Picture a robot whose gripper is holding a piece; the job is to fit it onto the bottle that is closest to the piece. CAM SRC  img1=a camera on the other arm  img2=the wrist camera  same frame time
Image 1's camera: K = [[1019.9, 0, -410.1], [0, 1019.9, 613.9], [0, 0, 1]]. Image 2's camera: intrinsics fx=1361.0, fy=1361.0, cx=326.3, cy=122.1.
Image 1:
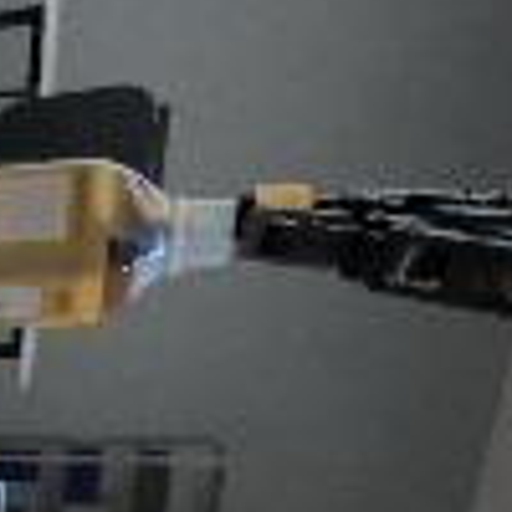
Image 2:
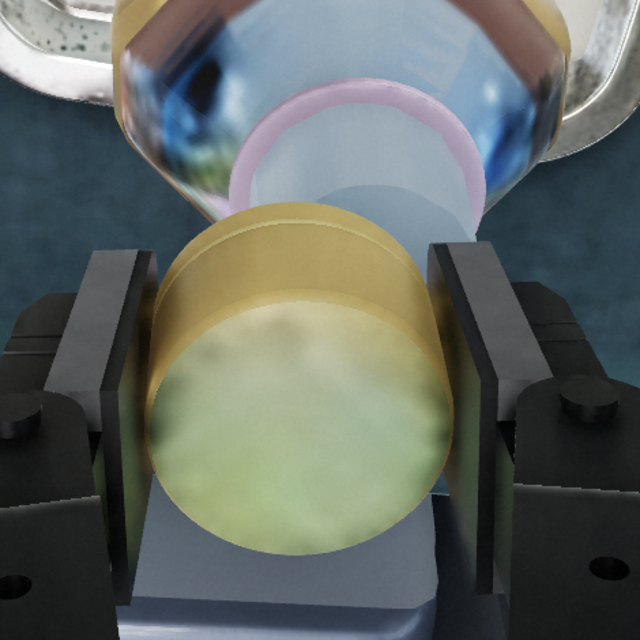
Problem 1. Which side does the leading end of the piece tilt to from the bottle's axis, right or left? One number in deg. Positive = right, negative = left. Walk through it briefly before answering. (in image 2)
Leading end at (292, 326)
20 mm back along its center line: (298, 428)
If it were straight, that would be at (295, 442)
The difference has a component of 3.6 px right
At about 9.87 px/mm, that's 3.6 / 9.87 = 0.4 mm
Its tail end leans asin(0.4 / 20) = 1° that way, so its leading end points left
=> -1

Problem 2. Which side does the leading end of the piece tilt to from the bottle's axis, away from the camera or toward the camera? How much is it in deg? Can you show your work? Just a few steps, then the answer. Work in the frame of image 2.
If it were straight, the piece would be seen about 36° from end-on
It's seen about 31° from end-on
Its tail end leans 36 - 31 = 5° toward the camera, so its leading end points away from the camera
=> away, 5°

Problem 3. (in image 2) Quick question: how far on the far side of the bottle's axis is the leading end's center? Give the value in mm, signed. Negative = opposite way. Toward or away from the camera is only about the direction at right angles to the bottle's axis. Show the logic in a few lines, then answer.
Image 2: leading end at (292, 326), bottle at (369, 283)
Image 1: leading end at (247, 225), bottle at (228, 232)
Let g be the gap along the axis, d the offset away from image 2's camera, and s the offset to the right in image 2
s ≈ -9.3 mm
In image 2 it looks 4.0 mm out along the axis: 0.56 g + 0.83 d + 0.04 s = 4.0
In image 1 it looks 6.6 mm out along the axis: 0.99 g + 0.03 d + 0.11 s = 6.6
Solving: g = 7.7 mm, d = 0.1 mm
=> 0.1
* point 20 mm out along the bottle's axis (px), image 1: (282, 228)
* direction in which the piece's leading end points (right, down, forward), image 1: [-0.91, -0.16, 0.37]
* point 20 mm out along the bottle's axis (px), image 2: (381, 388)
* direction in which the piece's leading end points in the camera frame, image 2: [-0.05, -0.38, 0.93]
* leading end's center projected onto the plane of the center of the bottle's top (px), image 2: (291, 289)
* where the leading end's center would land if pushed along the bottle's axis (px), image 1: (227, 226)
